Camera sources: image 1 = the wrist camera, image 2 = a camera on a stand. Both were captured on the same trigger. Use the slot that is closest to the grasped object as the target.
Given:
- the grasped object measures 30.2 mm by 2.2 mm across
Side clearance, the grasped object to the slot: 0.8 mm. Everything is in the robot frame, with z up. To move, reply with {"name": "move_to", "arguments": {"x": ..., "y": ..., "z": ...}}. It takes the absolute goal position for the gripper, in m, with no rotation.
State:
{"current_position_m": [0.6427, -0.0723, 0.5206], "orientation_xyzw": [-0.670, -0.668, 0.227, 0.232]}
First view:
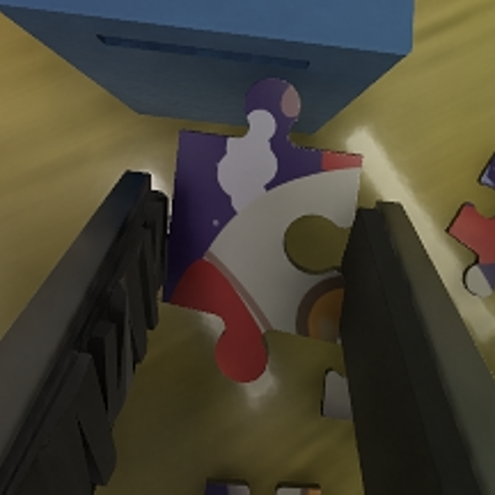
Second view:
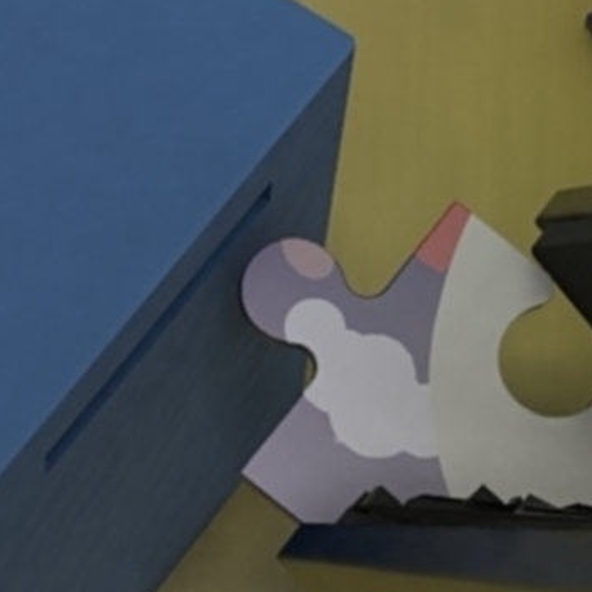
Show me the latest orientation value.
[-0.670, -0.668, 0.227, 0.232]
